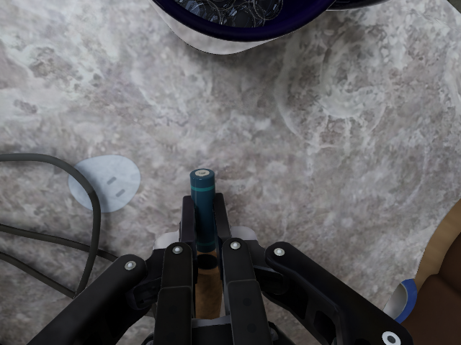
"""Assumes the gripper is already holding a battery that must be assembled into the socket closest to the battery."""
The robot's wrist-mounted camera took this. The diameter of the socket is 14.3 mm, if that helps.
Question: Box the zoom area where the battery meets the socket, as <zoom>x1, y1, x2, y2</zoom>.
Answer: <zoom>140, 160, 290, 310</zoom>
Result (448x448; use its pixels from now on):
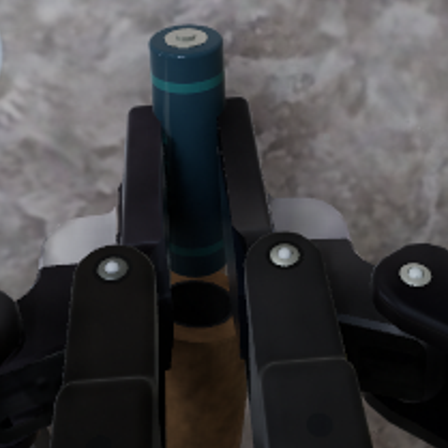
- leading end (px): [197, 257]
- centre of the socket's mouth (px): [196, 303]
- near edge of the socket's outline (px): [194, 325]
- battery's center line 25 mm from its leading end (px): [191, 153]
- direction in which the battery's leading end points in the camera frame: [0.01, 0.90, 0.43]
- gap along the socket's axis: 7.9 mm
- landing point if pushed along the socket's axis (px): [194, 291]
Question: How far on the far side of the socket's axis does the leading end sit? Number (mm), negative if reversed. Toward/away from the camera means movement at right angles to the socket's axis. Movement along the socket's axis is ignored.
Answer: +4.0
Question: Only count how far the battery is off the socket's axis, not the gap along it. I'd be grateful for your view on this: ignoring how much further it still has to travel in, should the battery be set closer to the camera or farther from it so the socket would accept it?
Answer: closer
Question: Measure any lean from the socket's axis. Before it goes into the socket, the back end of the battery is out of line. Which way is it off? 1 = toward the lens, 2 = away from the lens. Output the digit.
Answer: 1
